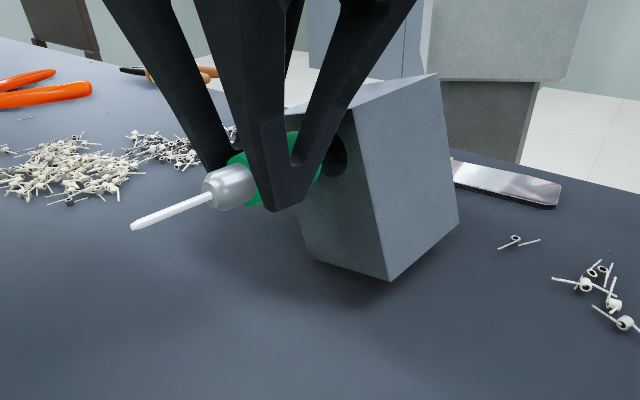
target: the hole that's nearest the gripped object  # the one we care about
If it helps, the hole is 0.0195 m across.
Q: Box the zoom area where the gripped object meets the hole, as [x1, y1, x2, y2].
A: [80, 20, 360, 300]
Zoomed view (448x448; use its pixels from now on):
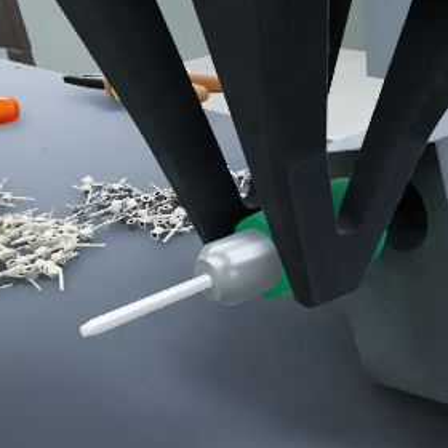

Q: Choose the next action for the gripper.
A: Swing the gripped object's tail end 7 deg further from the camera, pivoting on its leading end. Shift the gripped object 2.0 mm toward the bottom of the picture and 1.7 mm nearer to the camera. Then slide it straight in.

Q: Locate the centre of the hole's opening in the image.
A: (395, 211)

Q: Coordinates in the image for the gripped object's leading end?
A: (356, 219)

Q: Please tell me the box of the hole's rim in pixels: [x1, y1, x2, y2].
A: [364, 168, 427, 252]

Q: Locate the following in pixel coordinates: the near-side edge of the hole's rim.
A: (422, 199)

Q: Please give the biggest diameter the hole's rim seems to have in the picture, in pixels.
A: 88

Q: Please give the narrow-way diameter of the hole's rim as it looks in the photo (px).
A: 56

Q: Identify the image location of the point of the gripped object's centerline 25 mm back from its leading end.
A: (268, 255)

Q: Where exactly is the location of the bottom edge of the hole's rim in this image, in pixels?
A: (413, 251)

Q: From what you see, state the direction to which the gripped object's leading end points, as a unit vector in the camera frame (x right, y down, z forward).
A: [0.64, -0.35, 0.68]

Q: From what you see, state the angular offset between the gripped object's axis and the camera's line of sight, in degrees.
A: 47

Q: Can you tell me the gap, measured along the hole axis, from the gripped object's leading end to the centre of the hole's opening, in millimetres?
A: 9.4

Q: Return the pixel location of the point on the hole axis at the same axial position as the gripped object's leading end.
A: (364, 225)

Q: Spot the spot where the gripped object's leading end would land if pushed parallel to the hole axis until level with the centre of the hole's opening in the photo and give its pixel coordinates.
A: (386, 205)

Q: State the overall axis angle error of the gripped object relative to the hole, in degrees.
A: 7
